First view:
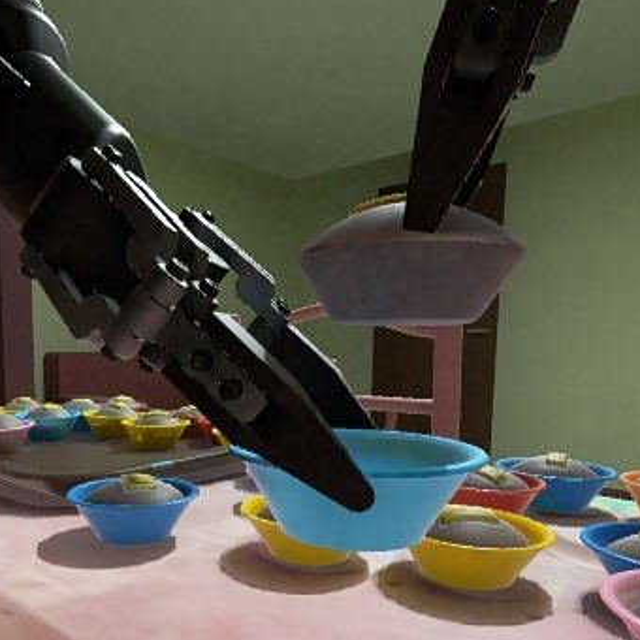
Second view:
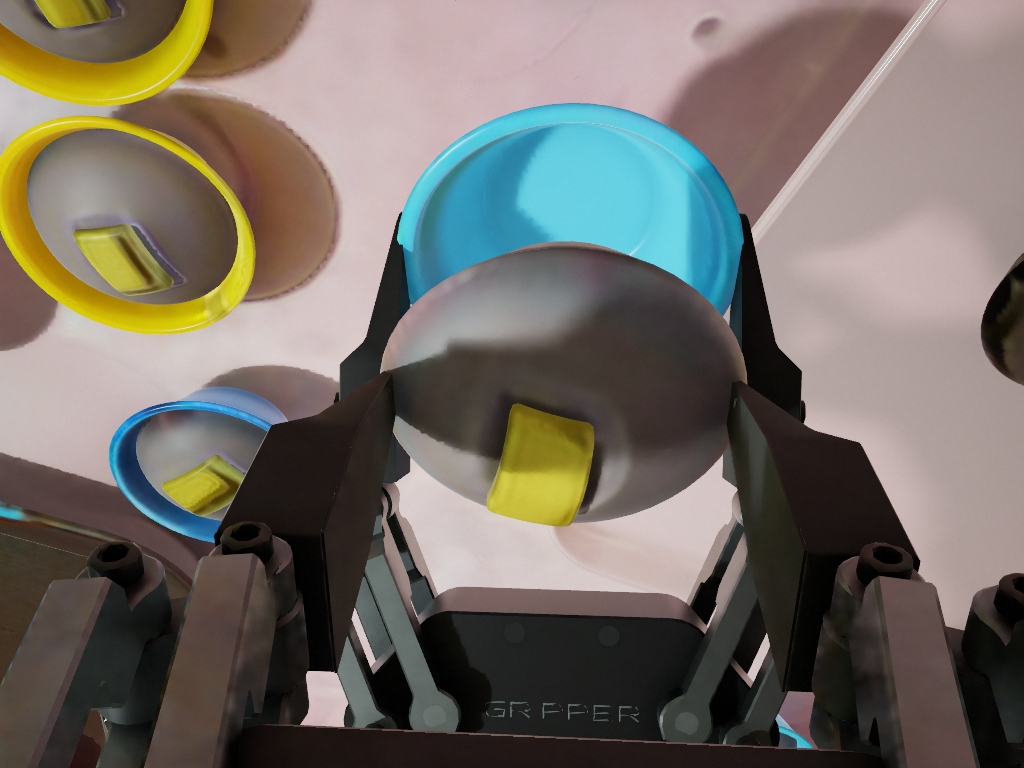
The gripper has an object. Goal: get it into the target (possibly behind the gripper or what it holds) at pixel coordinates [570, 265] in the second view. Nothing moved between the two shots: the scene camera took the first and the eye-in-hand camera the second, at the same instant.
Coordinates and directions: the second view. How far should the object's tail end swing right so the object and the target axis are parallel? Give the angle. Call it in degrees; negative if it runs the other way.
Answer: 0.4

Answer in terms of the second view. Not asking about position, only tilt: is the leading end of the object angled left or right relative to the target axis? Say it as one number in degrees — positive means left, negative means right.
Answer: -0.4

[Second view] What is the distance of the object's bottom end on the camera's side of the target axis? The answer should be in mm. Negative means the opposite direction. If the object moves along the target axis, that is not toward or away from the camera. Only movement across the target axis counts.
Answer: 13.2

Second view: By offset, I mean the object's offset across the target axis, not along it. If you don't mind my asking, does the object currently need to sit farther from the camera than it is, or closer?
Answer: farther
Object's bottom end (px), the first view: (402, 323)
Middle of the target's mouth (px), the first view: (353, 445)
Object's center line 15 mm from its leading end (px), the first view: (404, 271)
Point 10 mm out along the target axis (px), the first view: (354, 413)
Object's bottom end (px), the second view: (565, 330)
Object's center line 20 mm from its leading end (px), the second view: (563, 406)
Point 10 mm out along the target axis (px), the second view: (569, 293)
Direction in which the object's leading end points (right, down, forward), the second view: [0.06, -0.69, 0.72]
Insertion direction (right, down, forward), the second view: [0.05, -0.69, 0.72]
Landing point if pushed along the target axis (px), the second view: (567, 215)
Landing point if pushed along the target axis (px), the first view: (397, 447)
